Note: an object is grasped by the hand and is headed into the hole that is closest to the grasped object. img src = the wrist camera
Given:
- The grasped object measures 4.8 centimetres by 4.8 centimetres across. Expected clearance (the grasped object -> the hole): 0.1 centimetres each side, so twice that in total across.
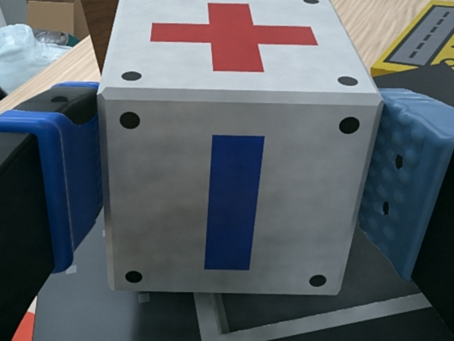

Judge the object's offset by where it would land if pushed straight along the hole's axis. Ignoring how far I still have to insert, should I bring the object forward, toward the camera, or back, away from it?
I should bring it forward.
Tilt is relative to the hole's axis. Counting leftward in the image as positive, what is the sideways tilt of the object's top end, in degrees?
-11.2°
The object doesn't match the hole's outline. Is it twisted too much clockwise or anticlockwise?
clockwise
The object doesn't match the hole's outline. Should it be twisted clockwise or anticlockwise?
anticlockwise
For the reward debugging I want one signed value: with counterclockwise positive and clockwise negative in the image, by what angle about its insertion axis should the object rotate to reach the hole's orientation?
6.8°
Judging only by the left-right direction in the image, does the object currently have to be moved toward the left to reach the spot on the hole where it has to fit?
No
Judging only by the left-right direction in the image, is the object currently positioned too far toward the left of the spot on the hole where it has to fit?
Yes
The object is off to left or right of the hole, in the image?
Left
